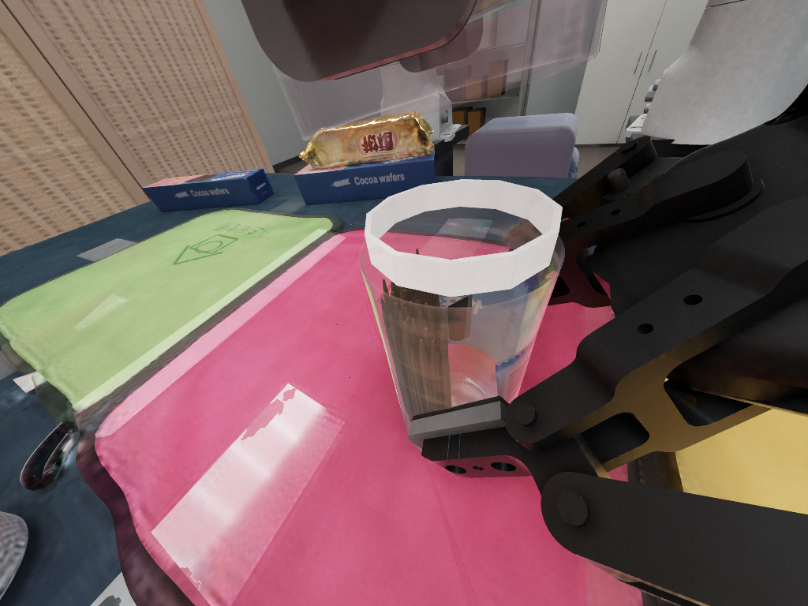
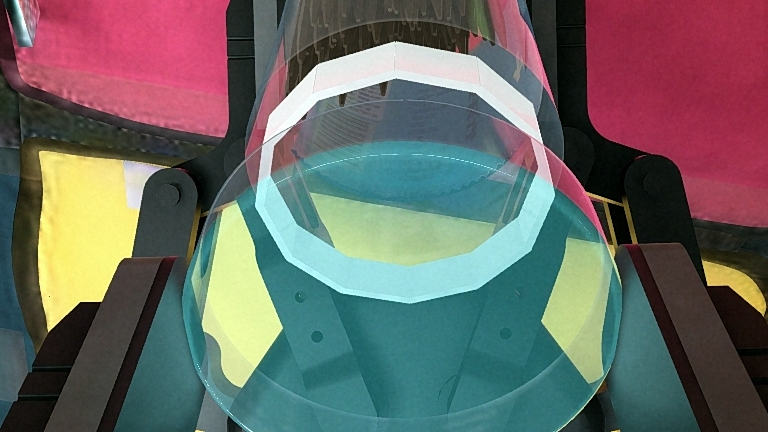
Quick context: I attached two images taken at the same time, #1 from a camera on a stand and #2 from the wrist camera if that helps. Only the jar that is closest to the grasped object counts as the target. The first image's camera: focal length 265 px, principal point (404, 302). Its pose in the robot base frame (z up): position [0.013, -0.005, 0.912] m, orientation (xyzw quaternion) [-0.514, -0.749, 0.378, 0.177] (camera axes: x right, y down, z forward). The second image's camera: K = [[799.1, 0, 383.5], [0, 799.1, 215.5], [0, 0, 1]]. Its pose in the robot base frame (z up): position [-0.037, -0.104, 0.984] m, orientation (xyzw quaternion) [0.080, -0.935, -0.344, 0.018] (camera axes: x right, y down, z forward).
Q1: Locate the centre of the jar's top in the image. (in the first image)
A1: (456, 210)
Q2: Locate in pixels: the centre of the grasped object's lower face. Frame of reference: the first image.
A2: (433, 100)
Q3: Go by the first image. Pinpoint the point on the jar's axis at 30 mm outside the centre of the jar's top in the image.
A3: (457, 47)
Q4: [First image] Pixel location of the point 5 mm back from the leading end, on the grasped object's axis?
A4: (429, 68)
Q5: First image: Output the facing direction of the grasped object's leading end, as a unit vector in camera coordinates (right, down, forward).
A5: [0.24, 0.76, 0.61]
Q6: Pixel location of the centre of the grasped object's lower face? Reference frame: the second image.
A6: (401, 280)
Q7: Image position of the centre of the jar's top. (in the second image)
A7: (403, 201)
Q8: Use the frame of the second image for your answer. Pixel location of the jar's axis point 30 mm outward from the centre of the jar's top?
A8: (402, 344)
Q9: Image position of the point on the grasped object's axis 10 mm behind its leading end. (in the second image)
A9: (401, 330)
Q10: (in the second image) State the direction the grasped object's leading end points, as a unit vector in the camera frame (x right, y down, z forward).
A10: [0.01, -0.55, 0.84]
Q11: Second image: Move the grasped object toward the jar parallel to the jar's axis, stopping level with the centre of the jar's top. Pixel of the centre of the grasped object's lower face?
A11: (401, 178)
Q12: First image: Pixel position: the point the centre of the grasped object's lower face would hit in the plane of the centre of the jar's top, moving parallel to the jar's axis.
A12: (438, 210)
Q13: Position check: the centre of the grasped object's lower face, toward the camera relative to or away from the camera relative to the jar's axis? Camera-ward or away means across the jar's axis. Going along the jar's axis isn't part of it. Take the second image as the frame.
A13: toward
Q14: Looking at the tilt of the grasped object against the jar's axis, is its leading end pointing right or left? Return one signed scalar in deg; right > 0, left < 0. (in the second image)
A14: -1
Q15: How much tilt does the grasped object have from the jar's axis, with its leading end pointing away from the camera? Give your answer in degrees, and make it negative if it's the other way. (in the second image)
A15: 7
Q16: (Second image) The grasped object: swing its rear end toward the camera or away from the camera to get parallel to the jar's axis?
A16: away
